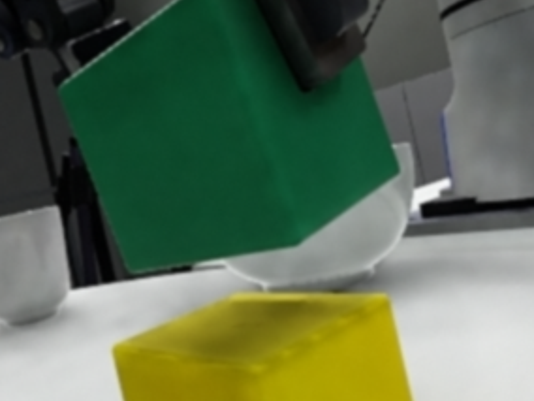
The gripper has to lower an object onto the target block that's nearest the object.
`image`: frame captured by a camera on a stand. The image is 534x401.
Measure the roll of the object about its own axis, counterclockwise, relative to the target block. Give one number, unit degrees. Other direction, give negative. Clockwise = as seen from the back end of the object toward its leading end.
5

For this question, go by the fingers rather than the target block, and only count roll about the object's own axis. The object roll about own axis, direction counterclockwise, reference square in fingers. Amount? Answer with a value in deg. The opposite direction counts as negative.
1
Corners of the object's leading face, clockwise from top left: (127, 276), (240, 213), (405, 173), (299, 249)
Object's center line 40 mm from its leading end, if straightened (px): (224, 64)

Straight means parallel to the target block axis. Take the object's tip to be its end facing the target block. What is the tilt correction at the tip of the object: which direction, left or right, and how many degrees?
Left, 7°

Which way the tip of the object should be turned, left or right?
It should be turned to the left.
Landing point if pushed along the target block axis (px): (281, 312)
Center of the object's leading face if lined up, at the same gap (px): (223, 235)
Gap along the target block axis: 21.3 mm

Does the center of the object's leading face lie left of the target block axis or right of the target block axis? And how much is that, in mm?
Right, 9.5 mm

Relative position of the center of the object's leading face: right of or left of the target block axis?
Right
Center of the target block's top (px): (242, 319)
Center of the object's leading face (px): (262, 226)

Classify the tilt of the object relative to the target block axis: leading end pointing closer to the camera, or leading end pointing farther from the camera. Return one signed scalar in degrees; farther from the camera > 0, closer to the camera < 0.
4

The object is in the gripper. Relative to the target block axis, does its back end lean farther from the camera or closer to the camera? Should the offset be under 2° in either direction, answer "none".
Closer
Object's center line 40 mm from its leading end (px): (203, 69)
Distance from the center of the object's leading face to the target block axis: 9.5 mm
